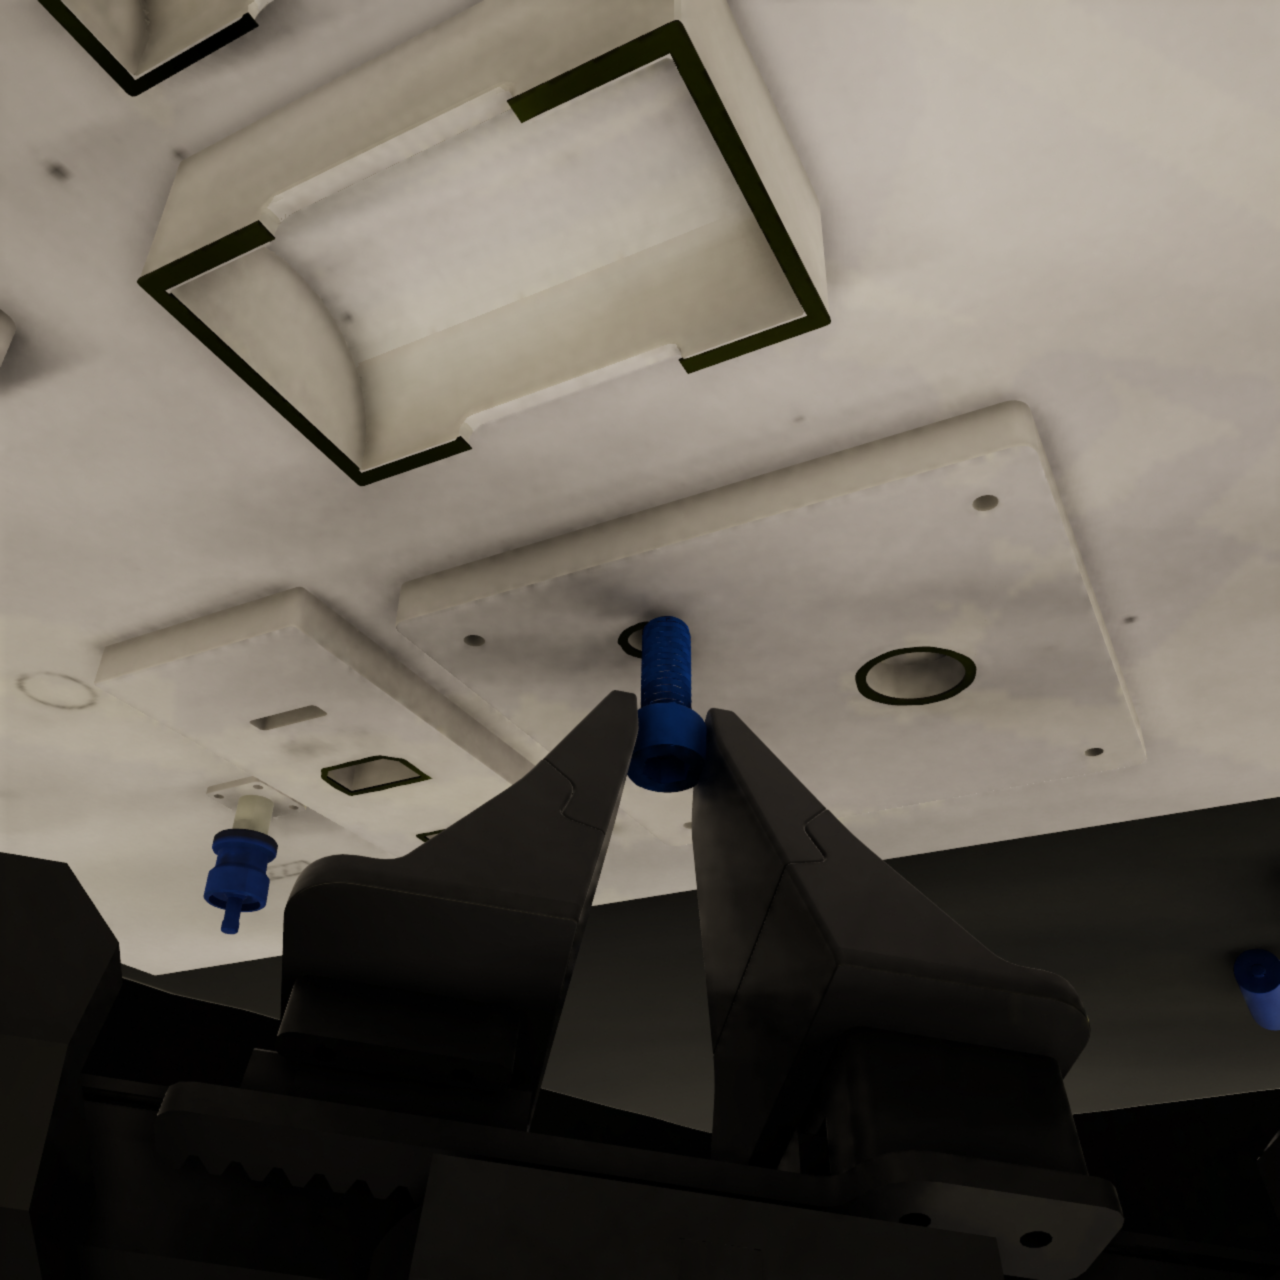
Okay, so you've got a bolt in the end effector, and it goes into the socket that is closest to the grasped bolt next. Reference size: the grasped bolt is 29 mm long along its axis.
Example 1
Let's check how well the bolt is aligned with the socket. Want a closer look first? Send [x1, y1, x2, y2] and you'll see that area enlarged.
[530, 500, 840, 810]
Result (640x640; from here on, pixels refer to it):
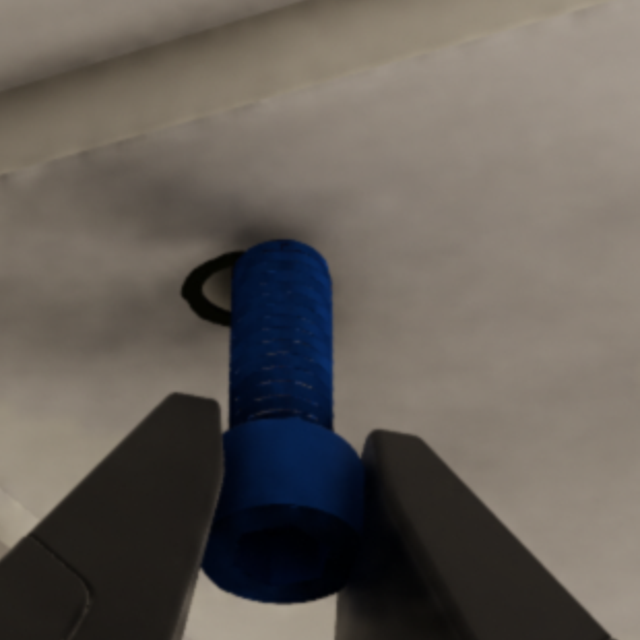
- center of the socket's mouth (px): [254, 291]
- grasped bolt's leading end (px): [281, 273]
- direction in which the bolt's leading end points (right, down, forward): [0.02, -0.73, 0.68]
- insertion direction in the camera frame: [0.02, -0.85, 0.53]
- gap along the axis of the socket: 3.5 mm
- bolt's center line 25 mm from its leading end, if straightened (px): [277, 549]
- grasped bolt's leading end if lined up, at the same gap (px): [253, 326]
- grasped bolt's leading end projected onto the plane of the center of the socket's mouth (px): [282, 238]

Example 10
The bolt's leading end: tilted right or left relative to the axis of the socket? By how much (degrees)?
0°

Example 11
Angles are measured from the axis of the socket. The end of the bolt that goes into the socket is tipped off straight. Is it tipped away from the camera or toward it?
away

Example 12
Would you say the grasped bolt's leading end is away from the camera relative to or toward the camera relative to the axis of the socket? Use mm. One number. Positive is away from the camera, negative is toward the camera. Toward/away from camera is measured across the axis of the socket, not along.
-8.4

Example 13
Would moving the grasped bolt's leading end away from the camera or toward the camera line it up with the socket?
away

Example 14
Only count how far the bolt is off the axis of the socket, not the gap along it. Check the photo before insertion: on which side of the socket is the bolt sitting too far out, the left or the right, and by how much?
The right, 2.3 mm

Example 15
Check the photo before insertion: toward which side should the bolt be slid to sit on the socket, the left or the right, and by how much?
The left, 2.3 mm
